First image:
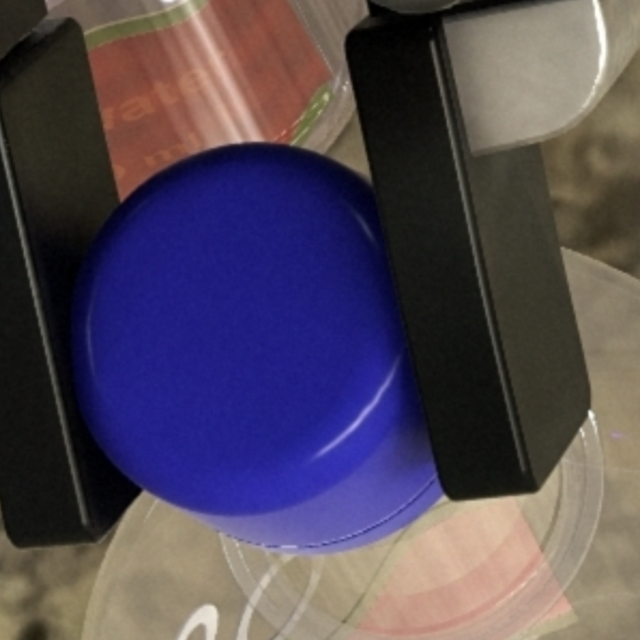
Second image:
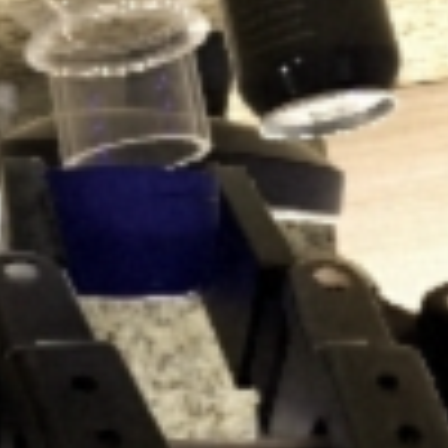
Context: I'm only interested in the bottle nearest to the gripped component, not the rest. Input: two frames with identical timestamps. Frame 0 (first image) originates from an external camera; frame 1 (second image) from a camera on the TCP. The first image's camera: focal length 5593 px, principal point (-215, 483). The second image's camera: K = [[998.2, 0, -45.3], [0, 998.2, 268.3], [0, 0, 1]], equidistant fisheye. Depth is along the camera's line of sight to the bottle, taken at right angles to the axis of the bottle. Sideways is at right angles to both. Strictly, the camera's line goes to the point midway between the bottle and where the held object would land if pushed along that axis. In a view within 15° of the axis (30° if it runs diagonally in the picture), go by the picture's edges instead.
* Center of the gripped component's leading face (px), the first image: (318, 367)
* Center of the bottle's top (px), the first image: (357, 398)
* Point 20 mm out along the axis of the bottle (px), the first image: (306, 308)
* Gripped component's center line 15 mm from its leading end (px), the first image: (252, 332)
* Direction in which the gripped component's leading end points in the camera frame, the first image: [0.42, 0.16, 0.89]
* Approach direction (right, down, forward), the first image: [0.29, 0.33, 0.90]
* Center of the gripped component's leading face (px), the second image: (128, 175)
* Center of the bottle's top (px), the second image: (137, 158)
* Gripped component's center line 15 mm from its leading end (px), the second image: (126, 266)
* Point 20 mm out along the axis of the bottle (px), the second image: (156, 275)
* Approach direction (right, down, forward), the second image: [-0.12, -0.98, 0.16]
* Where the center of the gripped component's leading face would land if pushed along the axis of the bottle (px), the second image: (125, 157)
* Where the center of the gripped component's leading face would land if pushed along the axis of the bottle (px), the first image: (326, 381)
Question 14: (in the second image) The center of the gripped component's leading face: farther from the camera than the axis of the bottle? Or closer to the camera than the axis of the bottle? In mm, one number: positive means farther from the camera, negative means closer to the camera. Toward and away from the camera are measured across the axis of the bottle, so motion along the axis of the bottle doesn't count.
-2
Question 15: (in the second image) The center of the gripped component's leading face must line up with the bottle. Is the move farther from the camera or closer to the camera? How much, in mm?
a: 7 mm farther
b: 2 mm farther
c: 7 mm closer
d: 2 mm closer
b
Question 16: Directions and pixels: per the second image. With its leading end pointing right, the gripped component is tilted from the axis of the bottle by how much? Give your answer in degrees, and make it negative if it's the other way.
10.1
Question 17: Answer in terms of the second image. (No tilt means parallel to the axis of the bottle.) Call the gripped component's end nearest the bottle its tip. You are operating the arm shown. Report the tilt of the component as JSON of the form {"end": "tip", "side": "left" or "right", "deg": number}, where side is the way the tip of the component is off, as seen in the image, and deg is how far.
{"end": "tip", "side": "right", "deg": 10.1}
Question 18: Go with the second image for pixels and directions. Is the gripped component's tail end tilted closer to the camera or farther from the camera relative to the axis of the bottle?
Farther
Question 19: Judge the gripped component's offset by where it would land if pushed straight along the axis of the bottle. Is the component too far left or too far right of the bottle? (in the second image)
left
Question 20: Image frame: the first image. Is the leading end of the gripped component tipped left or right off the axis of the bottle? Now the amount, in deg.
Right, 11.6°
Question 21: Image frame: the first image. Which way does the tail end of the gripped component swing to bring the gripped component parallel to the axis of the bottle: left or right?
Right
